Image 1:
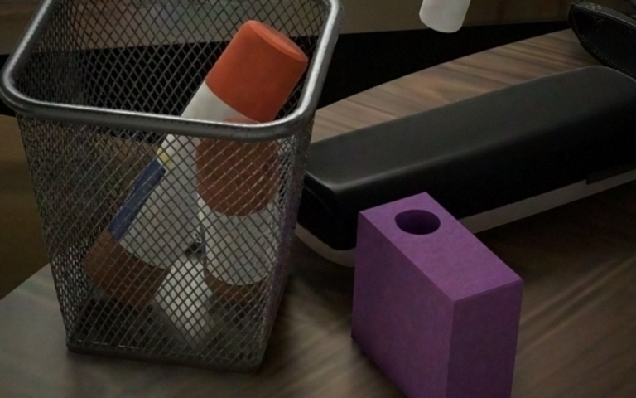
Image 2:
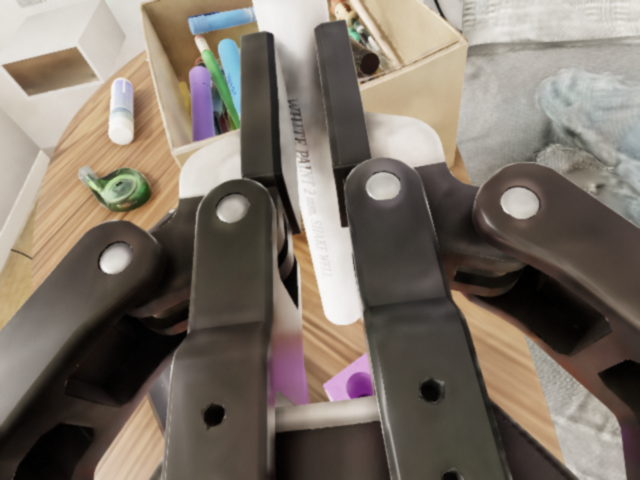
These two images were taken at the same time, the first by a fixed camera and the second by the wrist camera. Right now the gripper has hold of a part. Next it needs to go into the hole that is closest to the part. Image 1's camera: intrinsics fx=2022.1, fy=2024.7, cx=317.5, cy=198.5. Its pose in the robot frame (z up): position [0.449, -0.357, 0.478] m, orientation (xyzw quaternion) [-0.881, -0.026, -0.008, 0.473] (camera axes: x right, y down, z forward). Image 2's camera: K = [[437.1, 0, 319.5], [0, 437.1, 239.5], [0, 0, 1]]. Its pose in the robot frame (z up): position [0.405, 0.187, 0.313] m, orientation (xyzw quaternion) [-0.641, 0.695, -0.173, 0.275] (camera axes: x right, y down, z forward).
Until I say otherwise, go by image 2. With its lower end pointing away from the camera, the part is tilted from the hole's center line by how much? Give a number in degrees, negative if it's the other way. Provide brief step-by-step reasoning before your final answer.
If it were straight, the part would be seen about 28° from end-on
It's seen about 41° from end-on
Its upper end leans 41 - 28 = 13° further from the camera, so its lower end points nearer to the camera
Answer: -13
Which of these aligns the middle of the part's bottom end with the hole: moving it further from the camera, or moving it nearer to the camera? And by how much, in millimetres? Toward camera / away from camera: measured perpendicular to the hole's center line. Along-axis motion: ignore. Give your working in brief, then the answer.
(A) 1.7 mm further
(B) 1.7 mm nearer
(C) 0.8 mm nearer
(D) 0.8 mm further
Image 2: lower end at [344, 310], hole at [361, 387]
Image 1: lower end at [439, 22], hole at [417, 221]
Let g be the gap along the axis, d the offset away from image 2's camera, and s the offset to the right in image 2
s ≈ 1.0 mm
In image 2 it looks 25.8 mm out along the axis: 0.32 g + 0.95 d - 0.01 s = 25.8
In image 1 it looks 62.4 mm out along the axis: 0.83 g + 0.12 d - 0.55 s = 62.4
Solving: g = 75.6 mm, d = 1.7 mm
Answer: B
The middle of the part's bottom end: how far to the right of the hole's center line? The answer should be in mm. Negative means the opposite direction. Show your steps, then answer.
Lower end at [344, 310], hole at [361, 387]
Gap along the axis ≈ 75.7 mm
Pushed straight in, it lands at [362, 383]
Its miss has a component of 2.0 px to the right
Scale that way ≈ 2.07 px/mm
Offset = 2.0 / 2.07 = 1.0 mm
Answer: 1.0
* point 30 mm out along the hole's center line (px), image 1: [423, 145]
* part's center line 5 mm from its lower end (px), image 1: [444, 8]
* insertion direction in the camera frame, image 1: [-0.04, 0.83, 0.55]
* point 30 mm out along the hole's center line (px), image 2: [355, 364]
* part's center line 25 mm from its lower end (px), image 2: [335, 258]
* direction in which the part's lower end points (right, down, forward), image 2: [0.15, 0.75, 0.64]
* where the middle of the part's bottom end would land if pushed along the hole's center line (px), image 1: [423, 223]
